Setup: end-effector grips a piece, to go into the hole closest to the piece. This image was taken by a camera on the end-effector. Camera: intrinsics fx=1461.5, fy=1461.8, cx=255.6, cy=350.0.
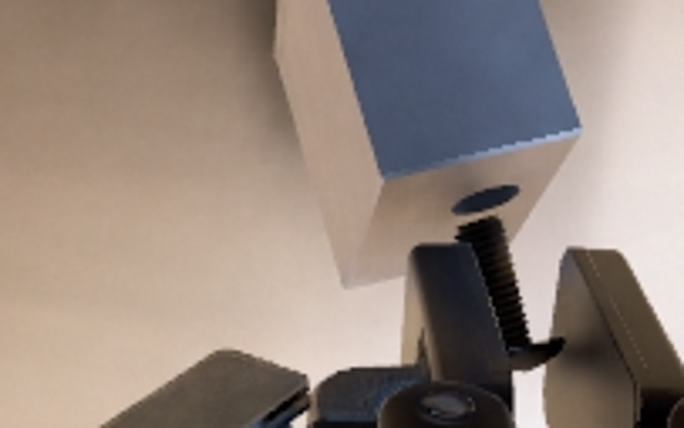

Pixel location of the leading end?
(476, 219)
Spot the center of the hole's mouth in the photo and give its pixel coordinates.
(486, 200)
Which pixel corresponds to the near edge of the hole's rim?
(483, 190)
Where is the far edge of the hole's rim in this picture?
(488, 209)
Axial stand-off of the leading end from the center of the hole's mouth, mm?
3 mm
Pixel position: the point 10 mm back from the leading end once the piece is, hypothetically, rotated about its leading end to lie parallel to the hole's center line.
(501, 299)
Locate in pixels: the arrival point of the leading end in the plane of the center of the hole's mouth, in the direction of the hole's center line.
(468, 195)
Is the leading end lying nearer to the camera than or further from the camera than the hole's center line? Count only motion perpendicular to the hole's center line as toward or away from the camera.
nearer
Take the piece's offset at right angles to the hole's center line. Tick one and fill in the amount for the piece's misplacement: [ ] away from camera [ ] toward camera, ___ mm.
Toward camera, 4 mm
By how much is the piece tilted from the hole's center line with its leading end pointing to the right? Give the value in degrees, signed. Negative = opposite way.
+4
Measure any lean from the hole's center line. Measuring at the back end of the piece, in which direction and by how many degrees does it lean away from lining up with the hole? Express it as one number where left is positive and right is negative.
+4°
